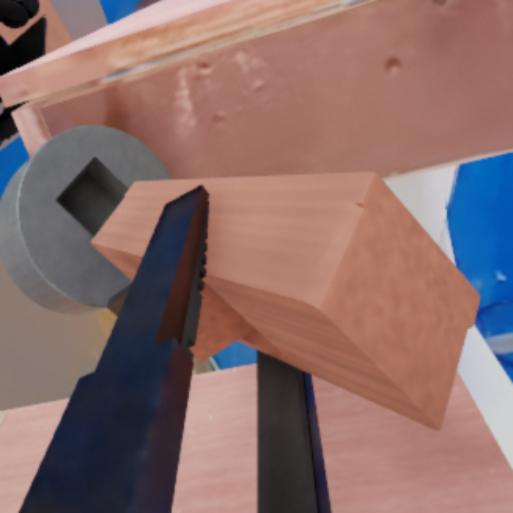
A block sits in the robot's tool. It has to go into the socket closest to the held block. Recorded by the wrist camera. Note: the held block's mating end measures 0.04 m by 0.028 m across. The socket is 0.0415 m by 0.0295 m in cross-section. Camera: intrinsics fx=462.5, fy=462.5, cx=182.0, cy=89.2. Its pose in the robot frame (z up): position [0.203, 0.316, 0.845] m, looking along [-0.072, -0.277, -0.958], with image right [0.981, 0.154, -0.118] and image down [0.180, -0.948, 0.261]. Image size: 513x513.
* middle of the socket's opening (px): [108, 208]
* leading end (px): [149, 243]
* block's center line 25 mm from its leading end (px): [182, 250]
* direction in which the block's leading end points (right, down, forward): [-0.51, 0.18, 0.84]
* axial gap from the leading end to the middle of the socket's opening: 35.8 mm
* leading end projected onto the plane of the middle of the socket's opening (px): [106, 261]
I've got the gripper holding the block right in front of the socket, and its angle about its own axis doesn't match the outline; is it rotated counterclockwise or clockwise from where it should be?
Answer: It's rotated 4° counterclockwise from where it should be.
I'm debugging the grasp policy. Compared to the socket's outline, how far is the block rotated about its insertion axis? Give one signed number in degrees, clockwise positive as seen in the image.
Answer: -4°
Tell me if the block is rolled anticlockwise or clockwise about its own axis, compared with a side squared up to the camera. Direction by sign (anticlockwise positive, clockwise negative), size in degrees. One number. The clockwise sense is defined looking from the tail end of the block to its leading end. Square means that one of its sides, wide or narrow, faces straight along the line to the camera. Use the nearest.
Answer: -26
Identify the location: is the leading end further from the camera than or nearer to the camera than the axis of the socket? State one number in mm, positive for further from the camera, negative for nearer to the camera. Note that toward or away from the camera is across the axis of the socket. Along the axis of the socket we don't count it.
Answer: -11.4
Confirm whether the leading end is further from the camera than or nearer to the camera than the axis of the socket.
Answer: nearer
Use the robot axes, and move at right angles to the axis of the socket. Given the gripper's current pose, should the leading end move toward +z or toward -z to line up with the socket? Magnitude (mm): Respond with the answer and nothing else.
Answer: 16.6 mm -z
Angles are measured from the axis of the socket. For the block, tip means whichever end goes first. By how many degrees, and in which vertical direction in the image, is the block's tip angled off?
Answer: 13° up
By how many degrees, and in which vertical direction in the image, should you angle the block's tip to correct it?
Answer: 13° down
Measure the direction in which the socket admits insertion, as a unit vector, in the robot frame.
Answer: [-0.53, -0.70, -0.48]
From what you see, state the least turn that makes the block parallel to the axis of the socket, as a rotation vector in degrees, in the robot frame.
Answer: [-15, 7, 7]
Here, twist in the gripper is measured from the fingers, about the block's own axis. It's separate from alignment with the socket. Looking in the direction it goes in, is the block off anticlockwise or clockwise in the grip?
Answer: anticlockwise
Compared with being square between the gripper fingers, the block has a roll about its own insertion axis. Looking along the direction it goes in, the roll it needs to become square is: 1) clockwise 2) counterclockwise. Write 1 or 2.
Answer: 1
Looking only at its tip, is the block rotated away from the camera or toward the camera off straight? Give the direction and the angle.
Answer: Away from the camera, 12°
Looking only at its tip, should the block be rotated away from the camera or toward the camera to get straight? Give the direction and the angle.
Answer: Toward the camera, 12°
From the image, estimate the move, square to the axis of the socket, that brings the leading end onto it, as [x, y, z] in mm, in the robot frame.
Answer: [-5.5, 15.4, -16.6]
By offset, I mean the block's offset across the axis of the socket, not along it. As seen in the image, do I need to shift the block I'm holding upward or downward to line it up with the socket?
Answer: upward
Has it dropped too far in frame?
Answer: Yes
